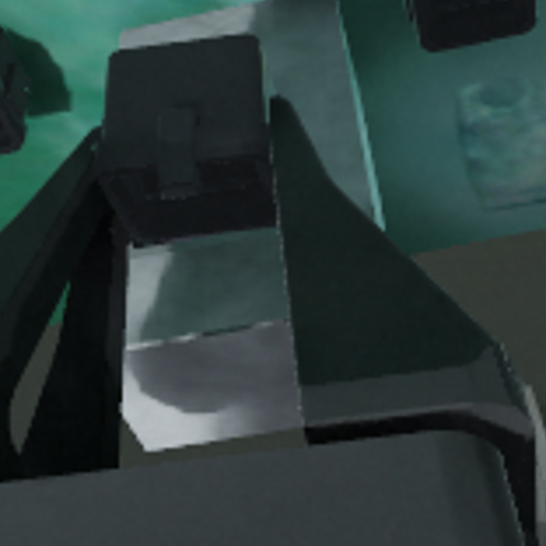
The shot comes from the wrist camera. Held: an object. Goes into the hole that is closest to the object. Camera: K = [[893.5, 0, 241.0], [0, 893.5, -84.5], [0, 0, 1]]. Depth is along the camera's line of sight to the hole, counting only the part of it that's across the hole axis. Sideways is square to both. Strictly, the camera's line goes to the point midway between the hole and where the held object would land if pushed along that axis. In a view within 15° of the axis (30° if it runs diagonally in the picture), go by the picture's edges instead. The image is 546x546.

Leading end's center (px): (212, 176)
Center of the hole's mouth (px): (201, 189)
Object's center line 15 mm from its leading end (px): (195, 137)
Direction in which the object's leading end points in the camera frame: [0.17, 0.66, 0.73]
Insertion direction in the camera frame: [0.24, 0.79, 0.56]
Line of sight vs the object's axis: 28.4°
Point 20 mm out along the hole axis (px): (175, 130)
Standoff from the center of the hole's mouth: 26.5 mm
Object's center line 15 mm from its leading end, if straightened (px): (190, 123)
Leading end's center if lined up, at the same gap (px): (166, 110)
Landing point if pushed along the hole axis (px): (246, 258)
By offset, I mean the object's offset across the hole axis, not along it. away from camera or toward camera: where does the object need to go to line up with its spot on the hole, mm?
away from camera, 21.0 mm
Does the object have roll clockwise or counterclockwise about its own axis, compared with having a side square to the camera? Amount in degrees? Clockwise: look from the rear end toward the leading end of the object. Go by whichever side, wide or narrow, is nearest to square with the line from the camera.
20.5° clockwise
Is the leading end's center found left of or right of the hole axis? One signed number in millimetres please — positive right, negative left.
+3.1
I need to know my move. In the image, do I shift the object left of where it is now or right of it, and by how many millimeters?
Left of it, 3.1 mm
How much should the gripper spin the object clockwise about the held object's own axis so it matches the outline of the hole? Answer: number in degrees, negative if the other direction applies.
-2.3
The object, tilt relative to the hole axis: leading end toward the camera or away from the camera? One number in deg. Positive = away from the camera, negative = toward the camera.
+12.6
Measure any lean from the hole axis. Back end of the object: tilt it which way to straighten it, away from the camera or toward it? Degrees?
Away from the camera, 12.6°
